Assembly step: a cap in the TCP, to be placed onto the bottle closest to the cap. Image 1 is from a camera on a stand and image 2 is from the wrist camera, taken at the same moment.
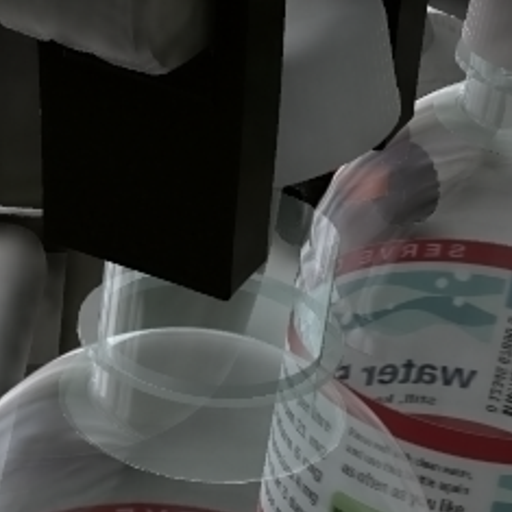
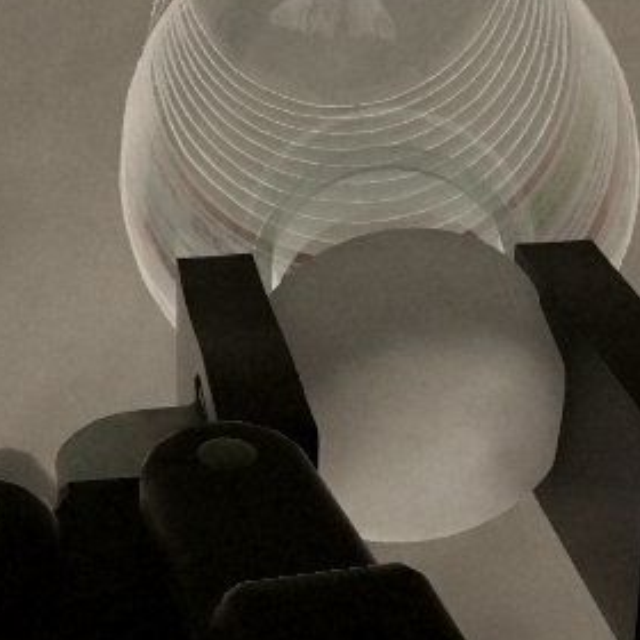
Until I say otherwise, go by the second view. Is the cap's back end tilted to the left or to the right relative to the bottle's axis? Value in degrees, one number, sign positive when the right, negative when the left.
6
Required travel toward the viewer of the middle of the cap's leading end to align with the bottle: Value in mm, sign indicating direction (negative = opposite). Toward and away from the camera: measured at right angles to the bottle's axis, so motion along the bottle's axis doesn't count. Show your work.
The second view: leading end at (394, 352), bottle at (389, 280)
The first view: leading end at (259, 129), bottle at (211, 325)
Let g be the gap along the axis, d the offset away from the second view's camera, and s the offset to the right in the second view
s ≈ -0.5 mm
In the second view it looks 6.6 mm out along the axis: 0.38 g + 0.93 d = 6.6
In the first view it looks 19.6 mm out along the axis: 0.87 g + 0.14 d - 0.47 s = 19.6
Solving: g = 22.6 mm, d = -2.1 mm
=> -2.1
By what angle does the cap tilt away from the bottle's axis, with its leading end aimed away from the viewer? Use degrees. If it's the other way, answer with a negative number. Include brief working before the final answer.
If it were straight, the cap would be seen about 24° from end-on
It's seen about 40° from end-on
Its back end leans 40 - 24 = 16° away from the viewer, so its leading end points toward the viewer
=> -16
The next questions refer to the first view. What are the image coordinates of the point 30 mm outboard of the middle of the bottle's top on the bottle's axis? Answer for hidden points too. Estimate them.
(247, 55)
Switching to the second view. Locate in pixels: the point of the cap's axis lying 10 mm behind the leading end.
(417, 425)
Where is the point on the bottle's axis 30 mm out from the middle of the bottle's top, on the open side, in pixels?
(408, 408)
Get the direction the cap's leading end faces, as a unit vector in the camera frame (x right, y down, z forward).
[-0.06, -0.55, 0.83]
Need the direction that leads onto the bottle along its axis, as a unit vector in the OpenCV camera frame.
[0.10, -0.33, 0.94]
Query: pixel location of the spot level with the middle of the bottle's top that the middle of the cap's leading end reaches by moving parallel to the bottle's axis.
(381, 262)
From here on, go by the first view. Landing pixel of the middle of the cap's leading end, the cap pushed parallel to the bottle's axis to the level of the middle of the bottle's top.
(231, 328)
